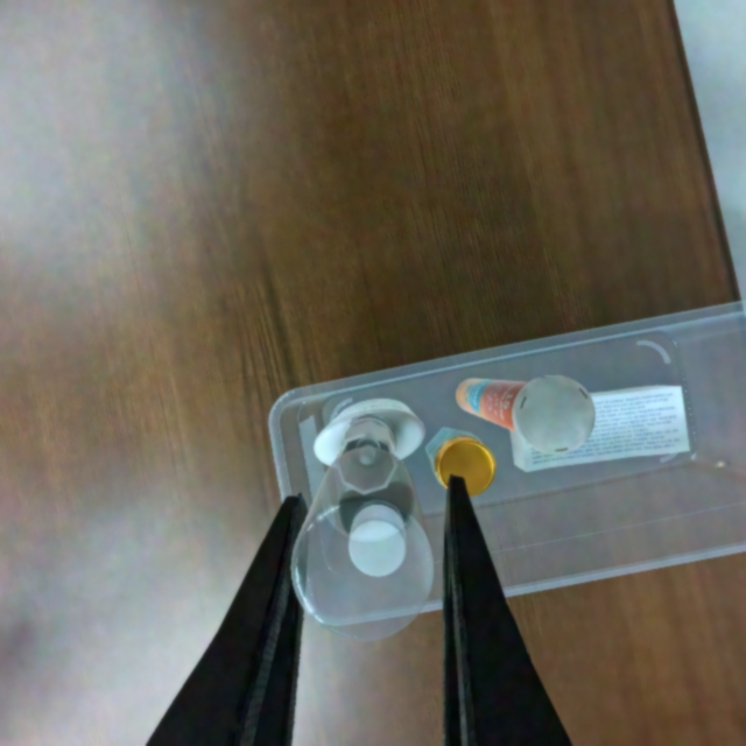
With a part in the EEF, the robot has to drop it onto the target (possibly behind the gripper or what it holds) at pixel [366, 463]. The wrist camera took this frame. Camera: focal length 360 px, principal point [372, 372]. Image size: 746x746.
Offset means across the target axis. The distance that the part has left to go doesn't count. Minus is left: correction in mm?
-1.7 mm
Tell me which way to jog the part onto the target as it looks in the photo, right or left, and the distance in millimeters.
Left, 1.7 millimeters
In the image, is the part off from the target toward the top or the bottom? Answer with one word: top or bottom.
bottom
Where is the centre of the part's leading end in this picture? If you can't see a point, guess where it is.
[368, 494]
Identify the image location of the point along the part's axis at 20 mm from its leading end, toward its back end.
[366, 518]
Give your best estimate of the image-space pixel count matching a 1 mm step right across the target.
2.4
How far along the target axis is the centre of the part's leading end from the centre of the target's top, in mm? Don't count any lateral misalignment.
Unclear when looking along the axis: probably 23 to 39 mm. A side view would settle it.
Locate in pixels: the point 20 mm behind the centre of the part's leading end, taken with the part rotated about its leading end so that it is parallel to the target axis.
[365, 518]
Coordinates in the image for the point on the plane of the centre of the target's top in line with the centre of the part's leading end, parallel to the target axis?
[370, 470]
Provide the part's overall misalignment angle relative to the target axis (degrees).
0
